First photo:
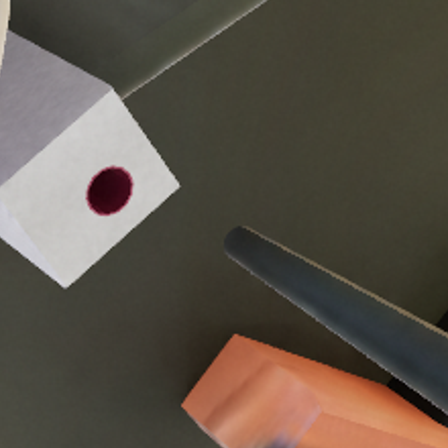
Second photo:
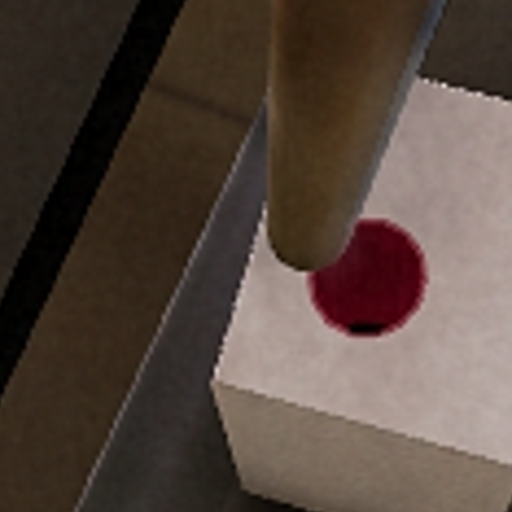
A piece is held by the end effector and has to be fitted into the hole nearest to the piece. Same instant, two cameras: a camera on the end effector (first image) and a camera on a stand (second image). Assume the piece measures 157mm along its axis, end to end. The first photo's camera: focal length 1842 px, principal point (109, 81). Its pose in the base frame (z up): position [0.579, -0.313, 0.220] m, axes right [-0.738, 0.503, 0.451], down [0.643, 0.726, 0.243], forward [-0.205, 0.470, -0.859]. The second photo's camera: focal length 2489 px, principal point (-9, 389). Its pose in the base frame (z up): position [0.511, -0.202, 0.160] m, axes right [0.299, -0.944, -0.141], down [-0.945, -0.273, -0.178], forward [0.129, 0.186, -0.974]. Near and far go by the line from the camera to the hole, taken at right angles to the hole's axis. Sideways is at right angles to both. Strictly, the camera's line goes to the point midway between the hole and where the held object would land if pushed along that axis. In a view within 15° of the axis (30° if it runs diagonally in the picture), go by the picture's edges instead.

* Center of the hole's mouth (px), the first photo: (109, 191)
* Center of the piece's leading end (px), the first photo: (235, 239)
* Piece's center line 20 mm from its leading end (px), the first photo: (322, 294)
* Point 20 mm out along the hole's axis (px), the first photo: (187, 241)
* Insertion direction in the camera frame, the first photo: [-0.45, -0.24, 0.86]
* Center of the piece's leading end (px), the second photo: (308, 233)
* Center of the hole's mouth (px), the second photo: (367, 278)
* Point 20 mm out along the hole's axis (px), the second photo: (370, 183)
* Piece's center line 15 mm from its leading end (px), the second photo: (326, 142)
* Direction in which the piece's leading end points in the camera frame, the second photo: [0.08, 0.18, 0.98]
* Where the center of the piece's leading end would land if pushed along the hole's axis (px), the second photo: (315, 336)
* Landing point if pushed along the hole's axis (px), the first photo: (139, 180)

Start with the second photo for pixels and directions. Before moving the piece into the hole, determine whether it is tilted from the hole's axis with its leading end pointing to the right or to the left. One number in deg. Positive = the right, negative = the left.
-4

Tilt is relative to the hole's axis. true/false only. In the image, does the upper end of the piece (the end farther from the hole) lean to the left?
false

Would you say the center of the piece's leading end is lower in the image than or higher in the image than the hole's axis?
Lower

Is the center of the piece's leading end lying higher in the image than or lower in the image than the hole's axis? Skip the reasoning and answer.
Lower

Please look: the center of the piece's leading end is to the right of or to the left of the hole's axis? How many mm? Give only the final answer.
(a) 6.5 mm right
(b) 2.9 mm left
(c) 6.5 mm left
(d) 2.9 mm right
b

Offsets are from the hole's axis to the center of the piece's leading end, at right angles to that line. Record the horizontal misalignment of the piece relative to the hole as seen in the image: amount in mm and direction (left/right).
2.9 mm left

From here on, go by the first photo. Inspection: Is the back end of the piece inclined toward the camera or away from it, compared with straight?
The back end is inclined 4° toward the camera.

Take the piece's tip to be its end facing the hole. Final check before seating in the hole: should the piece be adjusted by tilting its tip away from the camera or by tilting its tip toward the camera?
It should be adjusted by tilting its tip 4° toward the camera.
